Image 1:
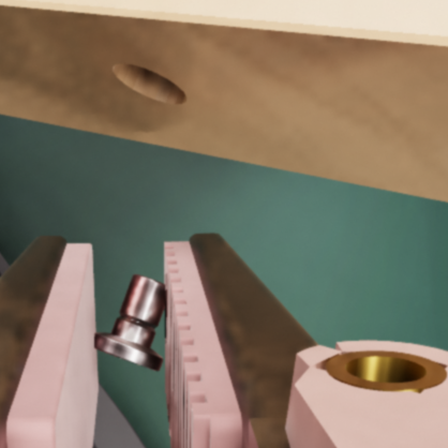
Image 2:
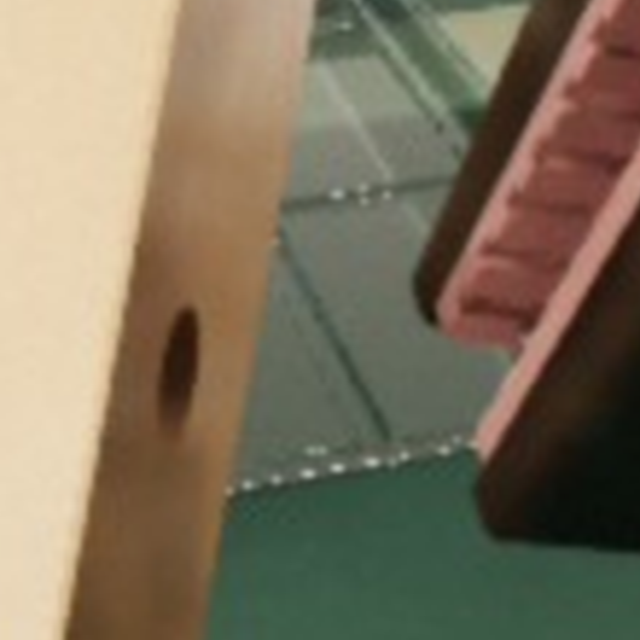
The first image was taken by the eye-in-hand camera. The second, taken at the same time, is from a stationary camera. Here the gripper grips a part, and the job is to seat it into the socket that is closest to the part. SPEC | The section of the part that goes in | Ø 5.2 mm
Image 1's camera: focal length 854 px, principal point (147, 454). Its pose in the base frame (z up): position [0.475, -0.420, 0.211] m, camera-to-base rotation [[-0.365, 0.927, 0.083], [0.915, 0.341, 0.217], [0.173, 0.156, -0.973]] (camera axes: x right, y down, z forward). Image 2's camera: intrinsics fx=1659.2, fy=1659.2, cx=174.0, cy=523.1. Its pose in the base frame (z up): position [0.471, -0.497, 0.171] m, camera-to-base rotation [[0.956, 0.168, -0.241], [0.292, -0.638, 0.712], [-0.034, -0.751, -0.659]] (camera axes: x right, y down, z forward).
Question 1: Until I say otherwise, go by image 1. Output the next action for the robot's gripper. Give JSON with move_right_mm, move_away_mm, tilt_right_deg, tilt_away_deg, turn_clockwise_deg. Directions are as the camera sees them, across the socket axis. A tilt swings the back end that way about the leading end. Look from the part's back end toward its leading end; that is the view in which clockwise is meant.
{"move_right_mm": -8.8, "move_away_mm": -2.5, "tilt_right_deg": -1, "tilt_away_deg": -2, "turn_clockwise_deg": 0}
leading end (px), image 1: (152, 280)
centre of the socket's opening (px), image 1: (149, 84)
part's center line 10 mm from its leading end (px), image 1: (124, 357)
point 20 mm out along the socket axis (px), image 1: (88, 245)
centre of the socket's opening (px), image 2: (179, 375)
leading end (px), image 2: (514, 361)
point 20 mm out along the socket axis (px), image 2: (483, 421)
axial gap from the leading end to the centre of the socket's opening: 21 mm
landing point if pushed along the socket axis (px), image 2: (217, 319)
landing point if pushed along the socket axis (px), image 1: (215, 119)
